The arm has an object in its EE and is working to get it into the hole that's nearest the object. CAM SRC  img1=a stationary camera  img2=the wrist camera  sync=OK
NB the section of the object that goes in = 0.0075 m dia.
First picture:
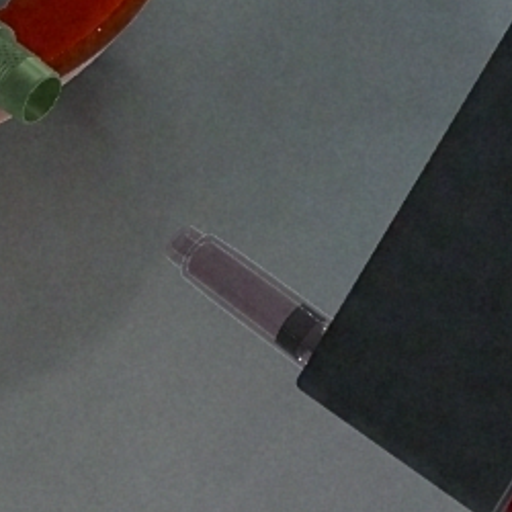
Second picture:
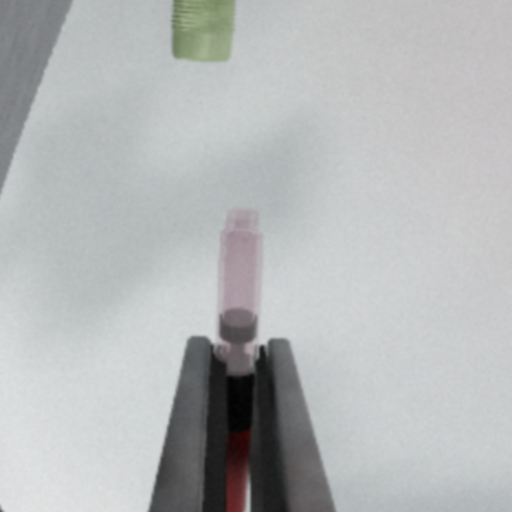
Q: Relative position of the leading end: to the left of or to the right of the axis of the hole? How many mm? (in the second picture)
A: Right, 7.4 mm

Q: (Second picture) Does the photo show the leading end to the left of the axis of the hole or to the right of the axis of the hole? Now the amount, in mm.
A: Right, 7.4 mm

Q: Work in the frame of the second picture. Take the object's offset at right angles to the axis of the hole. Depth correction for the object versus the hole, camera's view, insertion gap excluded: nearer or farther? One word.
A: nearer

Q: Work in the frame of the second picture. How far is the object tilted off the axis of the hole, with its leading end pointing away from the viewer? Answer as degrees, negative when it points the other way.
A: -0.7

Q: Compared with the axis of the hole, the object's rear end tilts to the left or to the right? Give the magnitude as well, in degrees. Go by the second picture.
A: Right, 1.1°
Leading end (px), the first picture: [178, 240]
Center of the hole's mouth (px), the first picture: [41, 99]
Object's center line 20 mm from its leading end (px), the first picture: [292, 325]
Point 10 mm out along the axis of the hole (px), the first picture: [95, 137]
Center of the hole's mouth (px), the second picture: [201, 58]
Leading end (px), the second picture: [242, 213]
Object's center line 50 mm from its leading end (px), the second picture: [233, 443]
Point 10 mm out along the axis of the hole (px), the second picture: [197, 127]
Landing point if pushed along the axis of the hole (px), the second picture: [252, 56]
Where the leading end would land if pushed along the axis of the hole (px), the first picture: [43, 143]

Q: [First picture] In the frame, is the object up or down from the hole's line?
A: It's down from the line in the frame.
